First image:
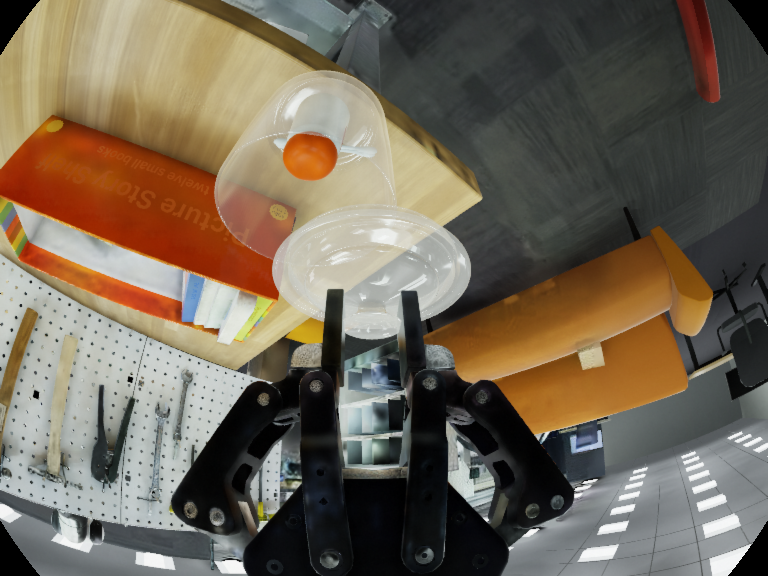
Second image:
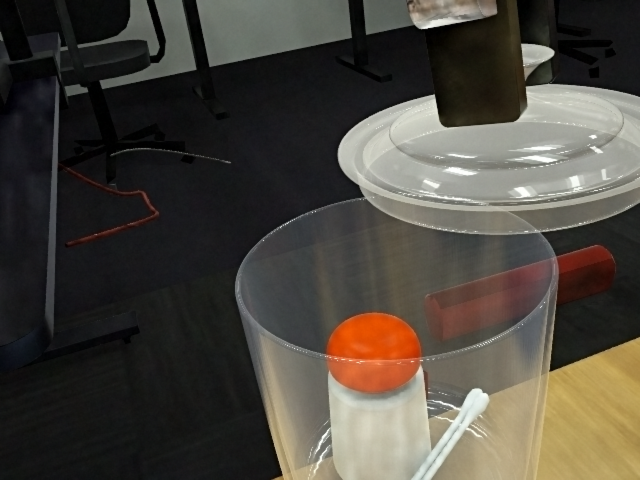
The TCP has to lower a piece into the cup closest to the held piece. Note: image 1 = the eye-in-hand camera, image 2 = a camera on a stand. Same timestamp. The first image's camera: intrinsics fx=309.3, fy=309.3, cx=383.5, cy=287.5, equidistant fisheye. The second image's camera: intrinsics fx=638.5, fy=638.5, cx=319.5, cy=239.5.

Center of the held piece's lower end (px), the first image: (371, 267)
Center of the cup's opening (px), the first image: (302, 212)
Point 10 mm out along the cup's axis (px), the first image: (299, 227)
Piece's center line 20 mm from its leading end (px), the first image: (371, 302)
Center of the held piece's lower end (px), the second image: (501, 168)
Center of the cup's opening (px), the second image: (390, 260)
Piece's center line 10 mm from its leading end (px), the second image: (500, 135)
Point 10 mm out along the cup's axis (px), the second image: (388, 229)
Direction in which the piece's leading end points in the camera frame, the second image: [0.14, 0.88, 0.46]
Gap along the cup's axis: 16.8 mm
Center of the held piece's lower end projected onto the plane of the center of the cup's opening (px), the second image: (500, 219)
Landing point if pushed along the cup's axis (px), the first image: (371, 240)
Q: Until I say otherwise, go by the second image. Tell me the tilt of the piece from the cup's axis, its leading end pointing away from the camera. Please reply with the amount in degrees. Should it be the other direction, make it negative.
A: -1
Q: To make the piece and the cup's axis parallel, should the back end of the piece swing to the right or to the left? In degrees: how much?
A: 1 degree right
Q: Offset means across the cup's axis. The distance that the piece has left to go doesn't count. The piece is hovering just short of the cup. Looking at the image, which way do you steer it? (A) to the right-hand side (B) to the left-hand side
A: B
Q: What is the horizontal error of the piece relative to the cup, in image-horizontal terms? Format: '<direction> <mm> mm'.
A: right 31.9 mm
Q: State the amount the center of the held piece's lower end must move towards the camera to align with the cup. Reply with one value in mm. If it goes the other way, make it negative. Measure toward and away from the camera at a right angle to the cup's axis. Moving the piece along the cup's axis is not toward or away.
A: +23.1
